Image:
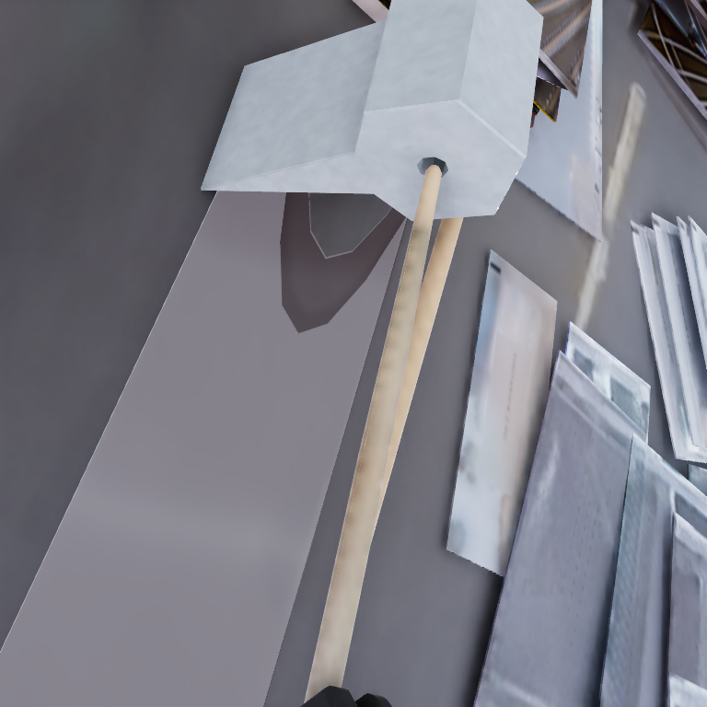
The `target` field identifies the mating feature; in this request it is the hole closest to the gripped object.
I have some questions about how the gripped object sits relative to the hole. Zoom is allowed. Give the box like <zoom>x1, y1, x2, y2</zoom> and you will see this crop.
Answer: <zoom>330, 110, 530, 310</zoom>
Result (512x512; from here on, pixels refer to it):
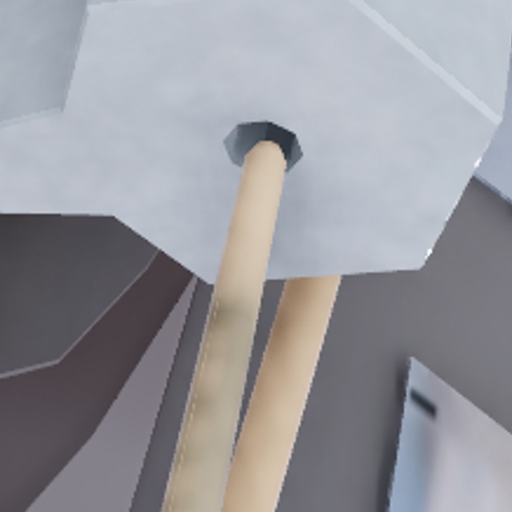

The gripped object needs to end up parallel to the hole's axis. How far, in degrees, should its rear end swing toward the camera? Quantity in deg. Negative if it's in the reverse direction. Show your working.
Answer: Leading end at (268, 148)
30 mm back along its center line: (194, 494)
If it were straight, that would be at (207, 469)
The difference has a component of 29.8 px away from the camera
At about 7.49 px/mm, that's 29.8 / 7.49 = 4.0 mm
Its rear end leans asin(4.0 / 30) = 8° that way, so its leading end points toward the camera
=> 8

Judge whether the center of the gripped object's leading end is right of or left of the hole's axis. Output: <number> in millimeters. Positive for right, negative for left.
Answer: 0.4

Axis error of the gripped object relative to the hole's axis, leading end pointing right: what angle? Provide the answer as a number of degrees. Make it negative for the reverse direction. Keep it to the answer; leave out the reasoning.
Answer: 1

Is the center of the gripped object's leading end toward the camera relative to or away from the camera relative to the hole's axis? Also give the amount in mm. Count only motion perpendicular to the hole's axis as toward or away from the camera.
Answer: 2.4 mm toward
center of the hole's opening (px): (263, 148)
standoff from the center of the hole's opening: 2.0 mm
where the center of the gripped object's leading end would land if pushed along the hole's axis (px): (271, 128)
